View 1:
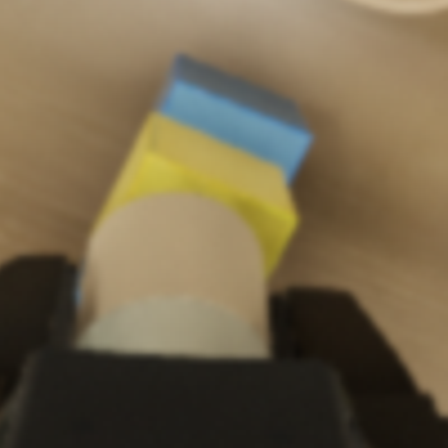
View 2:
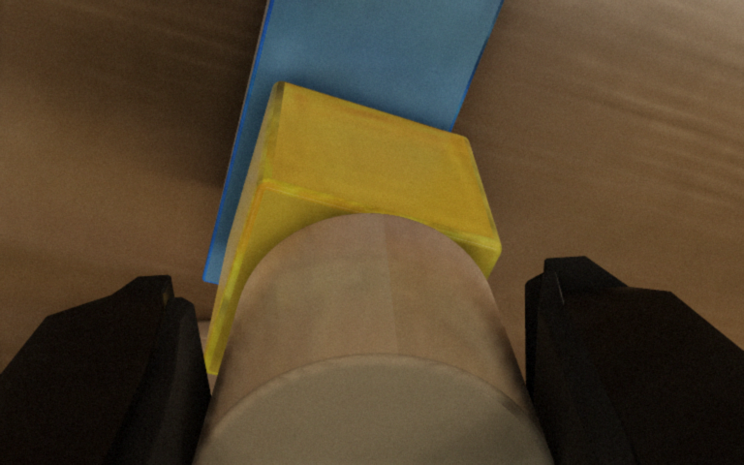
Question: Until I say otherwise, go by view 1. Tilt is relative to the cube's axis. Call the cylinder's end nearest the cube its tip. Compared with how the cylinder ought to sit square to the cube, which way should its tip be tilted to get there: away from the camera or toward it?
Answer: Away from the camera

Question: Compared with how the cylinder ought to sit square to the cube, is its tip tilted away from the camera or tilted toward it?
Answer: Toward it

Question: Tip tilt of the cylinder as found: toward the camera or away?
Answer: As found, the tip is tilted 11° toward the camera.

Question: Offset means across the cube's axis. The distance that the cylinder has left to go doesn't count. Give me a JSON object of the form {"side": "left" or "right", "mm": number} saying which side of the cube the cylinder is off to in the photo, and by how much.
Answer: {"side": "left", "mm": 2.4}

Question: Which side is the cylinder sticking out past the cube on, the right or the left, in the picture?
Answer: left
